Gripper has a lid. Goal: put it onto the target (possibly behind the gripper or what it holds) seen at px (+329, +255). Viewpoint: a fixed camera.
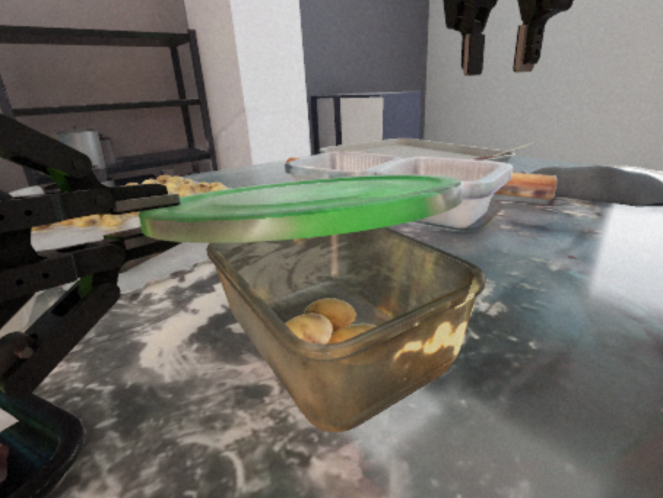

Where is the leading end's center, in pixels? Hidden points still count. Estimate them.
(306, 205)
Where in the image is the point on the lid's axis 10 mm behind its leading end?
(305, 190)
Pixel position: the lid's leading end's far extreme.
(309, 191)
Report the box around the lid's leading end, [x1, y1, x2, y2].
[141, 187, 462, 243]
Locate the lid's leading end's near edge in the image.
(301, 238)
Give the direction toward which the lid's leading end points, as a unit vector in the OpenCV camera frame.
[0.08, 0.97, 0.22]
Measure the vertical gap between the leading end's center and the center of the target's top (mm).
35.8 mm
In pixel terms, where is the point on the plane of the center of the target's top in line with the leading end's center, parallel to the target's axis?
(310, 254)
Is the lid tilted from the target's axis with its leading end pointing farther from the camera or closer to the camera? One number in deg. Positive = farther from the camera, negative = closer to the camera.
-9
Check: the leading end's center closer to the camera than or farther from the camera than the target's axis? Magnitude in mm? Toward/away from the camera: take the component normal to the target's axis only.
Can't tell exactly from this view: somewhere between 3.0 mm closer and 8.0 mm farther. I'd look again from closer, or from another side.
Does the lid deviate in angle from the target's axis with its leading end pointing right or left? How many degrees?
right, 2°
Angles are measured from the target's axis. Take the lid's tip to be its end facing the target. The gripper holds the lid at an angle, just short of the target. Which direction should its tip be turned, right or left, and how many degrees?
Left, 2 degrees
